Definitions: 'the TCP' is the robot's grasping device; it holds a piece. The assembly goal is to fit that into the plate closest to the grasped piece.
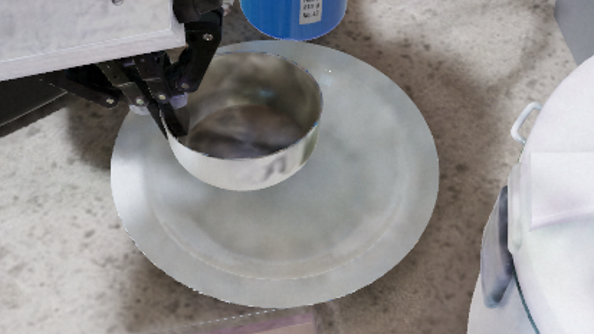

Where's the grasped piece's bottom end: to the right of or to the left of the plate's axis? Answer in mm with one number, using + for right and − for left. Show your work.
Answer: Leading end at (246, 145), plate at (279, 161)
Gap along the axis ≈ 9.2 mm
Pushed straight in, it lands at (246, 152)
Its miss has a component of 32.3 px left
Scale that way ≈ 1.39 px/mm
Offset = 32.3 / 1.39 = 23.2 mm
So: -23.2
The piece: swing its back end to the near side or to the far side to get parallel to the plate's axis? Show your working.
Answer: If it were straight, the piece would be seen about 36° from end-on
It's seen about 45° from end-on
Its back end leans 45 - 36 = 9° to the far side, so its leading end points to the near side
So: Near side
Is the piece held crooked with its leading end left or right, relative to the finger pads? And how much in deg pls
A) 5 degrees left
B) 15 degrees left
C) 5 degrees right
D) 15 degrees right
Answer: B
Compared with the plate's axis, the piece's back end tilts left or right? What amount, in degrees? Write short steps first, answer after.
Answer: Leading end at (246, 145)
30 mm back along its center line: (243, 115)
If it were straight, that would be at (245, 120)
The difference has a component of 2.0 px left
At about 1.46 px/mm, that's 2.0 / 1.46 = 1.4 mm
Its back end leans asin(1.4 / 30) = 3° that way, so its leading end points right
So: 3 degrees left
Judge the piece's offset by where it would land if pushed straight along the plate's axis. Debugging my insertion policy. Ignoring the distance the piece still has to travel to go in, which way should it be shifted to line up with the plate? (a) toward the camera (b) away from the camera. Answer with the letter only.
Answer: a
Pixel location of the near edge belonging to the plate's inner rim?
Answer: (281, 288)
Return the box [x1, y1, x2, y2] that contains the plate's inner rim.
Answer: [132, 53, 419, 288]
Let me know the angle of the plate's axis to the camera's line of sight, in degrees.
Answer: 35
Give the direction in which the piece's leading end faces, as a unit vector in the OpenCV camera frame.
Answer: [-0.07, 0.68, 0.73]
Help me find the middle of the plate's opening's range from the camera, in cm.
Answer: 69.6 cm
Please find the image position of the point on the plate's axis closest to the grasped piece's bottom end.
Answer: (279, 153)
